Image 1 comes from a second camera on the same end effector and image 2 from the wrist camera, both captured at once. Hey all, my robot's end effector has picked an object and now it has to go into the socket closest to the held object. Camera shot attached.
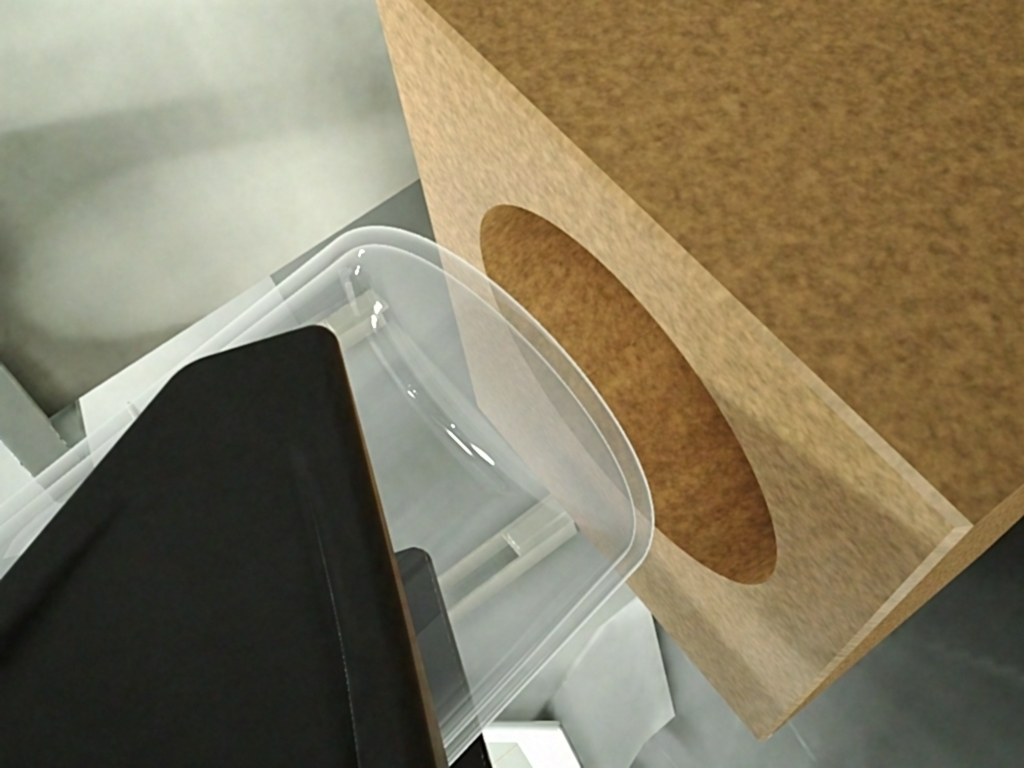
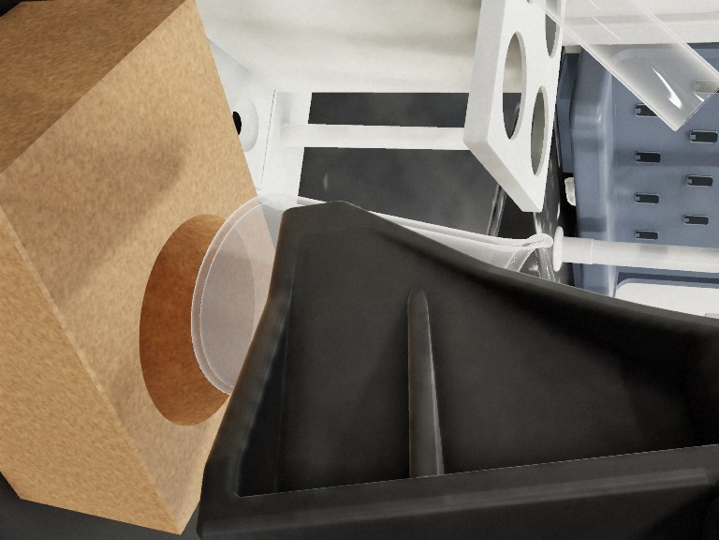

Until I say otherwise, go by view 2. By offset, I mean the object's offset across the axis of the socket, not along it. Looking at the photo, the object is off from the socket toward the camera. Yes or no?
No

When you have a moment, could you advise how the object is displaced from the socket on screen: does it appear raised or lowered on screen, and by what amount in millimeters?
Raised, 7.0 mm

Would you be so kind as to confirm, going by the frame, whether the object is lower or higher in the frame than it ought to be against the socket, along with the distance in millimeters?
Higher, 7.0 mm

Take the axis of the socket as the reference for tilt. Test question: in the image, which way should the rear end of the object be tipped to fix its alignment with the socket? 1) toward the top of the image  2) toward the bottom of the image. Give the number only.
1

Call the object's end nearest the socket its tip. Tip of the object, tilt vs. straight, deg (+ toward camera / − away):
-4°
